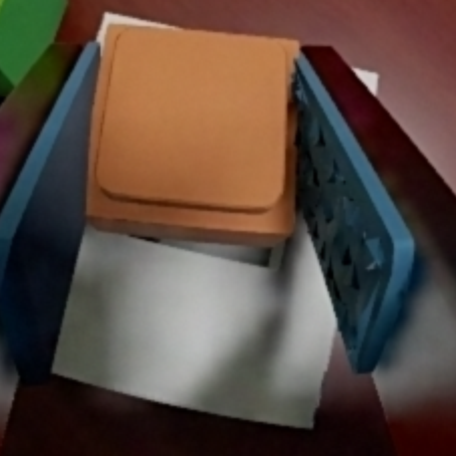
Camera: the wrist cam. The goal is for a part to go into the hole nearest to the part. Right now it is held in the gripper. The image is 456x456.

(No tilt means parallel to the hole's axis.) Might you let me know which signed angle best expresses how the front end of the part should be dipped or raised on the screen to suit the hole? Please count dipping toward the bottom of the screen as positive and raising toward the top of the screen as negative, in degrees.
-3.7°

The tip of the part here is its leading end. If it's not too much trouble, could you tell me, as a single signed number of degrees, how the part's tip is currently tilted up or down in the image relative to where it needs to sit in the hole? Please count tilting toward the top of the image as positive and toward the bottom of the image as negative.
-3.7°

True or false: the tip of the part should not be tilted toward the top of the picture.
False

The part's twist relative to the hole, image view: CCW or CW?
CCW

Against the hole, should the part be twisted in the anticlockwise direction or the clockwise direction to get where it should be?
clockwise

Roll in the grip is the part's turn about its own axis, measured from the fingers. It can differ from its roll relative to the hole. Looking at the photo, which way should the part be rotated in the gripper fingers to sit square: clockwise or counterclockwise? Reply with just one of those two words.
counterclockwise

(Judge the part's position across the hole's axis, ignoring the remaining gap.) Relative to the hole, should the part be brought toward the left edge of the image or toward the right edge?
It should be brought toward the right edge.
